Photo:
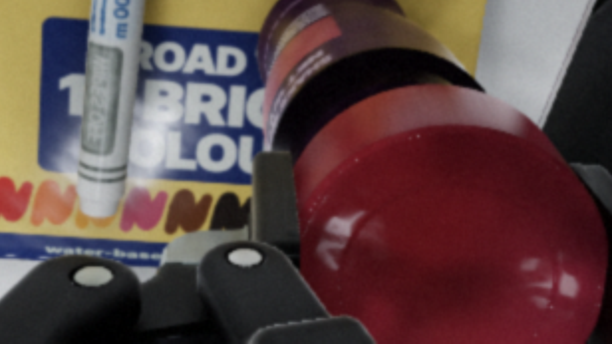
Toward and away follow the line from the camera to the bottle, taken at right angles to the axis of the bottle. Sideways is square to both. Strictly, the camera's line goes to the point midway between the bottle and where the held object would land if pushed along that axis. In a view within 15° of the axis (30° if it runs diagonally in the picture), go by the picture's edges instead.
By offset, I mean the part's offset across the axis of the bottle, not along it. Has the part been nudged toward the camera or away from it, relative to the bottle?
Toward it
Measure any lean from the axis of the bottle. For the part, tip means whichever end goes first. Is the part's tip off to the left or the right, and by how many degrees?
The right, 3.5°
